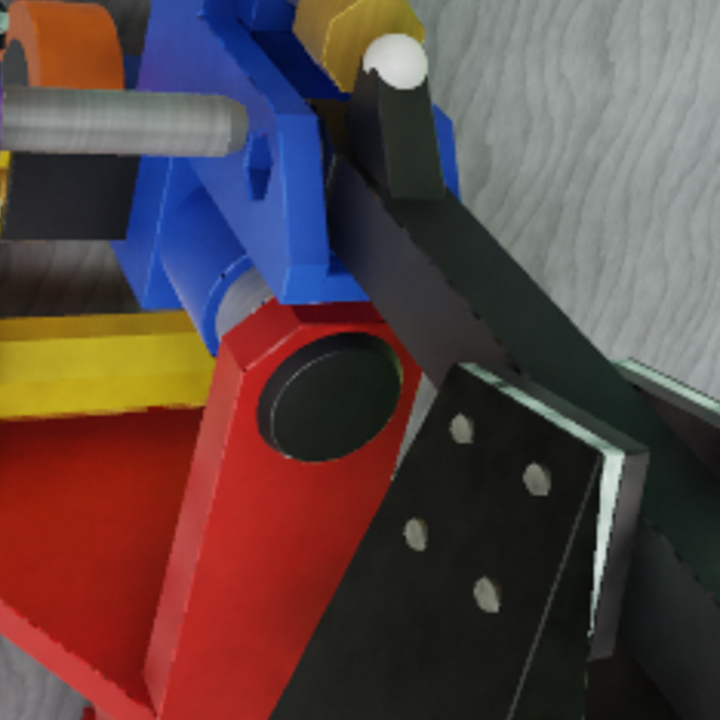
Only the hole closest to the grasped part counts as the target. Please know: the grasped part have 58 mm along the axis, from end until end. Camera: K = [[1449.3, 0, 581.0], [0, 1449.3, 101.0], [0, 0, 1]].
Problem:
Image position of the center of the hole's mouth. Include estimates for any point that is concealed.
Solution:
(257, 166)

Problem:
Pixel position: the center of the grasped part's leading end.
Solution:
(241, 126)

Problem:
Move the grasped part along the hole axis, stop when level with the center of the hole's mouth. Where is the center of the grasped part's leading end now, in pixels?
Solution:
(267, 127)

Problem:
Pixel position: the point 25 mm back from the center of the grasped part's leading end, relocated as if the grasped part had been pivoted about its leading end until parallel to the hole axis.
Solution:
(43, 118)

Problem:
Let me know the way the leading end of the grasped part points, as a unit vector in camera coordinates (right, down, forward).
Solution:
[0.87, 0.04, 0.49]

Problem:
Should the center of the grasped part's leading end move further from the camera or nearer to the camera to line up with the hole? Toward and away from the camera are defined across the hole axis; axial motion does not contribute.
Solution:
further

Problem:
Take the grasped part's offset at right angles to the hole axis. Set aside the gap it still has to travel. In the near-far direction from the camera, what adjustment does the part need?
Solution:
Move it farther from the camera.

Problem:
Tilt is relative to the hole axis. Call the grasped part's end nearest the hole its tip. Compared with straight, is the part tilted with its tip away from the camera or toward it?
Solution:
It's tilted with its tip toward the camera.

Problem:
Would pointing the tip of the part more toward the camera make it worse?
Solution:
Yes

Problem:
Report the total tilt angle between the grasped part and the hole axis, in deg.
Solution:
4°
